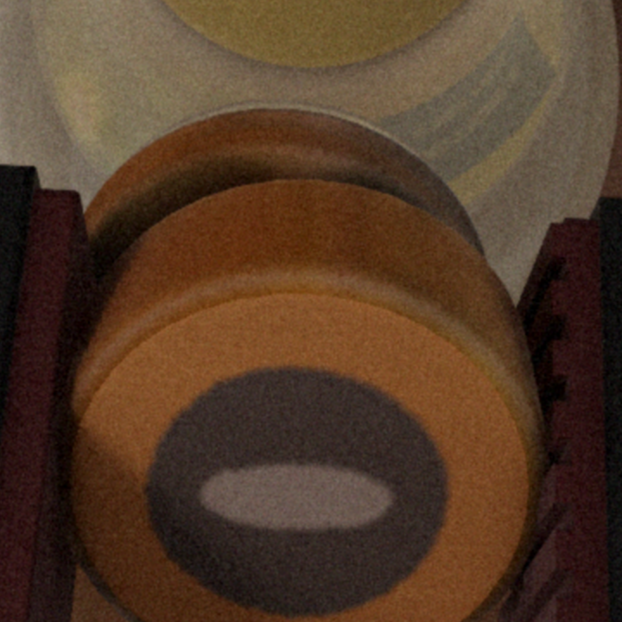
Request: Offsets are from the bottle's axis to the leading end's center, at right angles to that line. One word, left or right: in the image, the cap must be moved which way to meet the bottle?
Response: left
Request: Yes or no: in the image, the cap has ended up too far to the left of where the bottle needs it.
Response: No
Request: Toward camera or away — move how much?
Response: 3.2 mm away from the camera.
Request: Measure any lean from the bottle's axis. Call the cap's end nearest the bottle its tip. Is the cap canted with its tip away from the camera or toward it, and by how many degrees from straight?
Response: Tip away from the camera, 2°
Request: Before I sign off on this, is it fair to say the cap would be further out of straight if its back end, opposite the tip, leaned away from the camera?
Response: No
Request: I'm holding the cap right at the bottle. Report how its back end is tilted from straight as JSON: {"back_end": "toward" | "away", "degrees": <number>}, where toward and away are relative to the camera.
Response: {"back_end": "toward", "degrees": 2}
